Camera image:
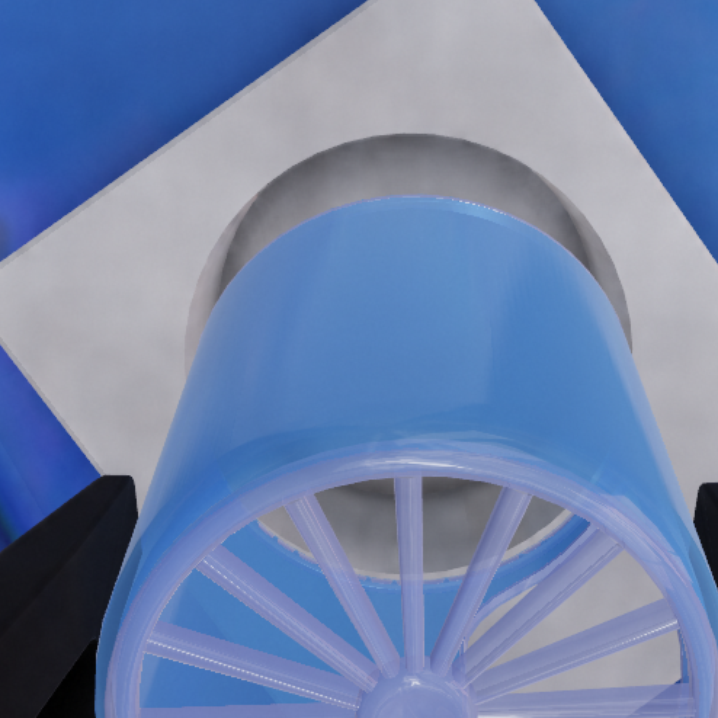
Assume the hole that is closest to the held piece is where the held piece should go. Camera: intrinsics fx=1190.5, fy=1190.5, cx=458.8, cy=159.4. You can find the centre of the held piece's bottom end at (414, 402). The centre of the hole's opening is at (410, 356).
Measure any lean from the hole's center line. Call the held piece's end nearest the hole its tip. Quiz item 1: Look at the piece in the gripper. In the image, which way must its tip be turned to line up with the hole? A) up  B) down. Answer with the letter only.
B
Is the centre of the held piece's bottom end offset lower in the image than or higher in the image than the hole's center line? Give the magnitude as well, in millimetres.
Lower, 3 mm
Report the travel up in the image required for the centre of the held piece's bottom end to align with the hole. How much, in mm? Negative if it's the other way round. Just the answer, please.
3
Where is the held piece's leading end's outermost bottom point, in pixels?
(414, 589)
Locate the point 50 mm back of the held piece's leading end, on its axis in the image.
(416, 684)
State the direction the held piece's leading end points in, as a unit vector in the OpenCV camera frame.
[-0.04, -0.30, 0.95]
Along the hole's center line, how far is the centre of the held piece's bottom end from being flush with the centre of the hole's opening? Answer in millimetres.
Hard to tell from nearly end-on: roughly 9 to 26 mm. A side view would help.
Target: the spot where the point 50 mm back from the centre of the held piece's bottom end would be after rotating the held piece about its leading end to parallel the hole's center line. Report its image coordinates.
(424, 564)
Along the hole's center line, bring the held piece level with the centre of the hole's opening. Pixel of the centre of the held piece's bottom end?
(412, 378)
